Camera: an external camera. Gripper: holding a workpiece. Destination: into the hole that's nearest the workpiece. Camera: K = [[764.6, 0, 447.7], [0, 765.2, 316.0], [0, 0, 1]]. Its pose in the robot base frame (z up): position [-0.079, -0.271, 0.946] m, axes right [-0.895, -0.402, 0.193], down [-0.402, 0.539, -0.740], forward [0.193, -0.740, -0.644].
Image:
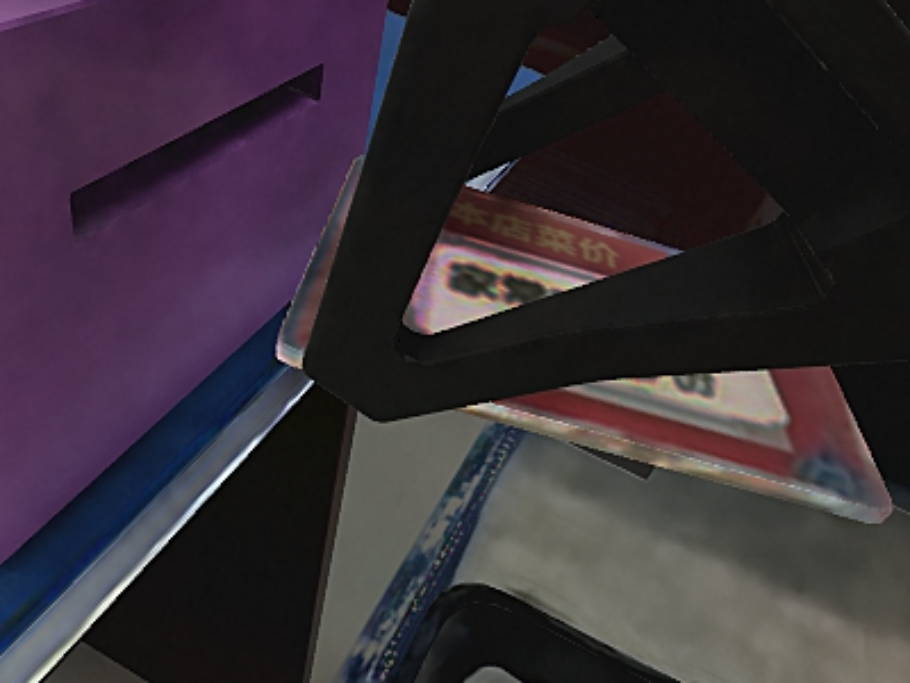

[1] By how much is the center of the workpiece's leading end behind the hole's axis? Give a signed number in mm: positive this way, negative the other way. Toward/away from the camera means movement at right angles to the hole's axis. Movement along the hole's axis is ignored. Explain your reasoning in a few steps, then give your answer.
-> Leading end at (321, 238), hole at (220, 137)
Gap along the axis ≈ 21.4 mm
Pushed straight in, it lands at (214, 190)
Its miss has a component of 13.7 px away from the viewer
Scale that way ≈ 3.2 px/mm
Offset = 13.7 / 3.2 = 4.3 mm
Answer: 4.3
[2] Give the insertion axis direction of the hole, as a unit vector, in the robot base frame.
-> [1.00, 0.00, 0.00]
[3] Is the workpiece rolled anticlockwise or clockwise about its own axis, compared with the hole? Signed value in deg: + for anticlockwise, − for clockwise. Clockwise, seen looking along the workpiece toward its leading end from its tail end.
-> -2
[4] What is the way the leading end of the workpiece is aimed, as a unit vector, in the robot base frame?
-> [0.95, 0.31, 0.08]
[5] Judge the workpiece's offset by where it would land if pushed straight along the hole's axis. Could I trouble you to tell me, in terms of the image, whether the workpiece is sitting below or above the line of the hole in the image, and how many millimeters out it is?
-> Below, 8.7 mm
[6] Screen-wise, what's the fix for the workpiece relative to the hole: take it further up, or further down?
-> Take it further up on the screen.
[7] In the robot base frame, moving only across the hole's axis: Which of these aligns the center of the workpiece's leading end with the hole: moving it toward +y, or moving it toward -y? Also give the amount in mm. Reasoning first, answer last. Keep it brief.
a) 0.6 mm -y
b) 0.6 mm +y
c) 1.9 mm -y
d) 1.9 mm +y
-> Move toward the bottom of the picture ≈ -8.7 mm, along [0.00, 0.61, -0.79]
Move away from the viewer ≈ -4.3 mm, along [0.00, -0.79, -0.61]
y: -8.7 × 0.61 + -4.3 × -0.79 = -1.9 mm
Answer: c
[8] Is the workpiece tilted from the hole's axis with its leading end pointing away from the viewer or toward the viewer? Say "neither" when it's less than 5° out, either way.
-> Toward
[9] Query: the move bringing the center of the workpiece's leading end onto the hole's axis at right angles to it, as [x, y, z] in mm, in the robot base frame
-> [0.0, -1.9, 9.5]
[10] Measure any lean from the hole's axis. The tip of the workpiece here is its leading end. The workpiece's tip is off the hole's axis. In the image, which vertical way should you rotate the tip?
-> Up
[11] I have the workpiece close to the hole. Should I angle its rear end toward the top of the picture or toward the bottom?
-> Bottom
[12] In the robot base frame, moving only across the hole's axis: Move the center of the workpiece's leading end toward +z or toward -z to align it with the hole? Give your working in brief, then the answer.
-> Move toward the bottom of the picture ≈ -8.7 mm, along [0.00, 0.61, -0.79]
Move away from the viewer ≈ -4.3 mm, along [0.00, -0.79, -0.61]
z: -8.7 × -0.79 + -4.3 × -0.61 = 9.5 mm
Answer: +z
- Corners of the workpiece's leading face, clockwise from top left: (356, 153), (352, 169), (271, 358), (274, 339)
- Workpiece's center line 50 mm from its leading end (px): (601, 319)
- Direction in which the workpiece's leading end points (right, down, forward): [-0.96, -0.27, -0.09]
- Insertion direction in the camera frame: [-0.89, -0.40, 0.19]
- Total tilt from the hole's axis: 18°
